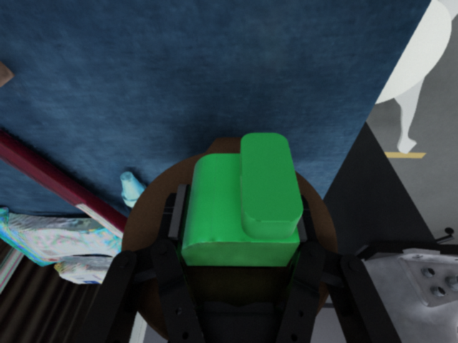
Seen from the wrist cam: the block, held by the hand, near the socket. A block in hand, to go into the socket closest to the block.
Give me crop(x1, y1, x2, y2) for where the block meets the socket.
crop(140, 120, 330, 310)
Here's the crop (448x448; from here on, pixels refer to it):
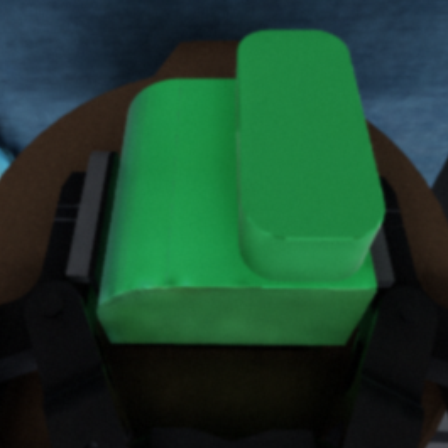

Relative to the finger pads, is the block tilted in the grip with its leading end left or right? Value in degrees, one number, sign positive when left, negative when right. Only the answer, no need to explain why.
-1

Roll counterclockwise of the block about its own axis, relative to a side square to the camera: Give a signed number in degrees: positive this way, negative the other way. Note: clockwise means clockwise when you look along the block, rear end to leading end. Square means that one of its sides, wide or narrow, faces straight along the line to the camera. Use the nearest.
+1

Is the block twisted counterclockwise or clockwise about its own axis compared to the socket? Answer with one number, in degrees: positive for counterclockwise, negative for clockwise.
+1

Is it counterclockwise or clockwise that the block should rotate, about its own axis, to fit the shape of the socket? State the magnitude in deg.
Clockwise, 1 degree

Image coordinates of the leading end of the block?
[226, 238]

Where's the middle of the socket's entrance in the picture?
[208, 241]

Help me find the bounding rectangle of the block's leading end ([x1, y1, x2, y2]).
[110, 155, 345, 346]

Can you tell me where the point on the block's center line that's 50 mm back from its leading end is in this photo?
[228, 134]

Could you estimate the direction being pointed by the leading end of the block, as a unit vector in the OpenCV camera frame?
[0.02, 0.65, 0.76]

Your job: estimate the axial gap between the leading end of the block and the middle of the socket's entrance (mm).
2.1 mm

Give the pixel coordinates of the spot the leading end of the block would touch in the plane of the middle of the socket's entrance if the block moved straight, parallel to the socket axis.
[226, 241]

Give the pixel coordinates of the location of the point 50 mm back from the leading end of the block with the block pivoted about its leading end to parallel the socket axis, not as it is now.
[227, 136]
